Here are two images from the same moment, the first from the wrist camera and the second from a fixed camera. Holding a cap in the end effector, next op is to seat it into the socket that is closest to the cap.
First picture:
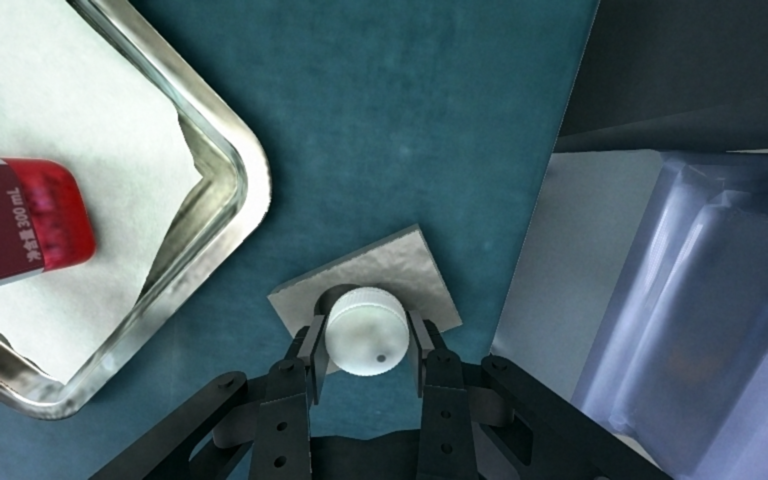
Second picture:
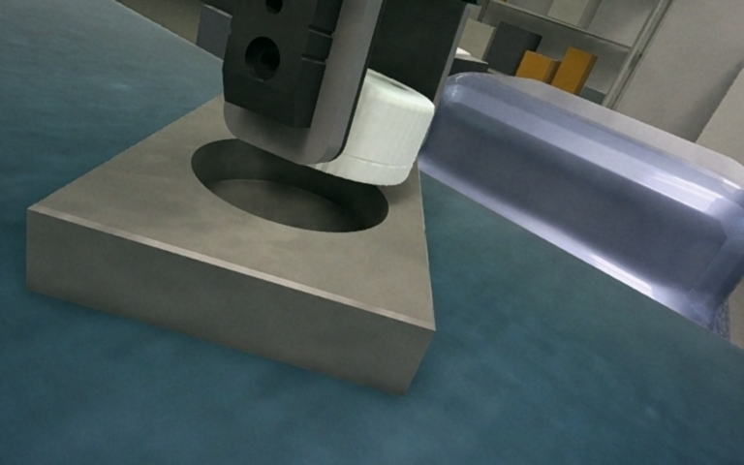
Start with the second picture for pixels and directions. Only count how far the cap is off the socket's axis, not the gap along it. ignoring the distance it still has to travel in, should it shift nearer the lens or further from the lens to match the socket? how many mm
nearer the lens, 10 mm
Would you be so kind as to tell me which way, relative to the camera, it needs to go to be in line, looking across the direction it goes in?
Toward the camera
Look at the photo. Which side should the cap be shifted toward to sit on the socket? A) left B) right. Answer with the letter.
A
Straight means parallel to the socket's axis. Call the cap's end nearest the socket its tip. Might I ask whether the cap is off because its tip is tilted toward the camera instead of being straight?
Yes
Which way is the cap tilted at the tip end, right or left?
Left
